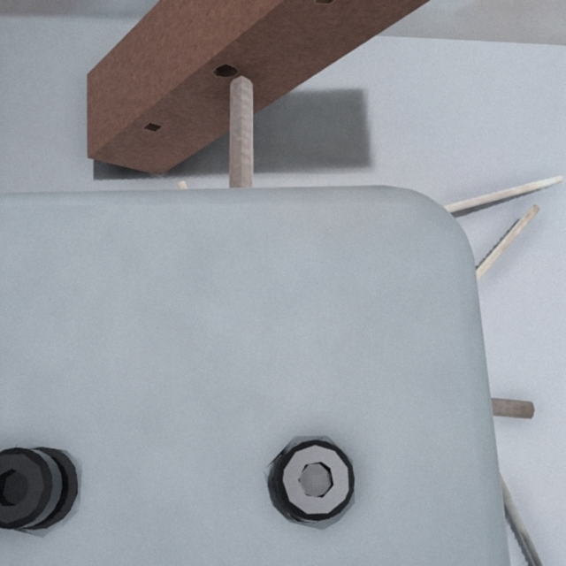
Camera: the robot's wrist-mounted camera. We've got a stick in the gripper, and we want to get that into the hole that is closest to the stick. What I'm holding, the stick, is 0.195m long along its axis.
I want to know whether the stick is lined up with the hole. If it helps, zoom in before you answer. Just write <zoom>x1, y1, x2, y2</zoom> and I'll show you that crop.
<zoom>170, 30, 310, 170</zoom>
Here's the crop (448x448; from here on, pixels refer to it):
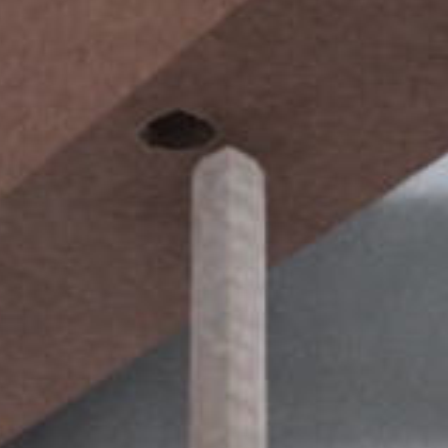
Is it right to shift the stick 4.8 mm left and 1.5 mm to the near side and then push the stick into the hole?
Not yet. Swing the stick's rear end 3.1° right and 7.7° to the far side, pivoting on its leading end. Then make that move, and guide it straight in.
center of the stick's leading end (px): (228, 172)
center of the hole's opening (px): (178, 133)
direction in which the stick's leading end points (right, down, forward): [-0.02, -0.93, 0.36]
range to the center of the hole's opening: 22.2 cm
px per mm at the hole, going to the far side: 5.5
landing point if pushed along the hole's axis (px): (226, 139)
